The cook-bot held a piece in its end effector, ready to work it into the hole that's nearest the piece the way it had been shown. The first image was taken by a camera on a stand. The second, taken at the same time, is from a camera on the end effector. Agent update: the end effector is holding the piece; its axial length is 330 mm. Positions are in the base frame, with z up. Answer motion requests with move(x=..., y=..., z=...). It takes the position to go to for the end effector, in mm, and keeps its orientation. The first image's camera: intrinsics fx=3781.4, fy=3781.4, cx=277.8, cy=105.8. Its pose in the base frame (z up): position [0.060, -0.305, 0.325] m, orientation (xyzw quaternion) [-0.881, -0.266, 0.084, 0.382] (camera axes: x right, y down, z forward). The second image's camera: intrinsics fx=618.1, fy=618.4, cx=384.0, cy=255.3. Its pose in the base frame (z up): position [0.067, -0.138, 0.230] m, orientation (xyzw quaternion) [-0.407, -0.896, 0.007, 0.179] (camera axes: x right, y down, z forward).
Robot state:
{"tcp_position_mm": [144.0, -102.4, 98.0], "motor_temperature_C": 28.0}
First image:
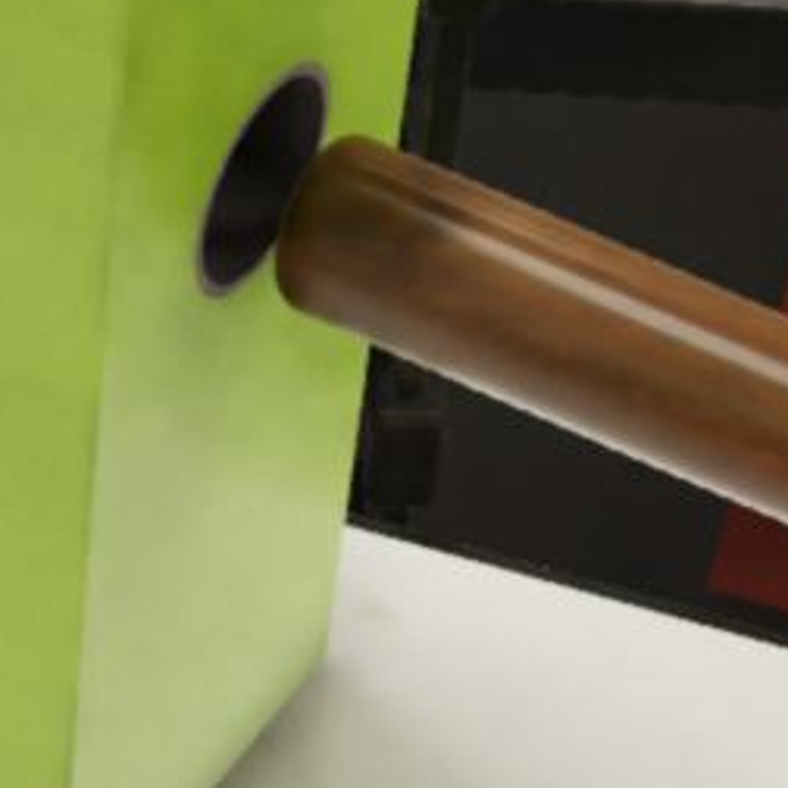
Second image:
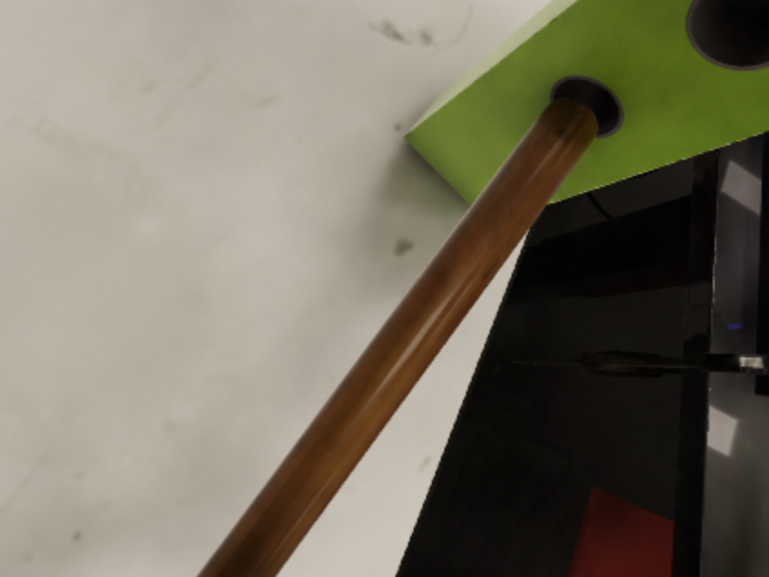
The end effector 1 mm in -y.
move(x=144.0, y=-103.4, z=98.0)
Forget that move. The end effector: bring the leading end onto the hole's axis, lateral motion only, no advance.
move(x=144.0, y=-101.6, z=98.3)
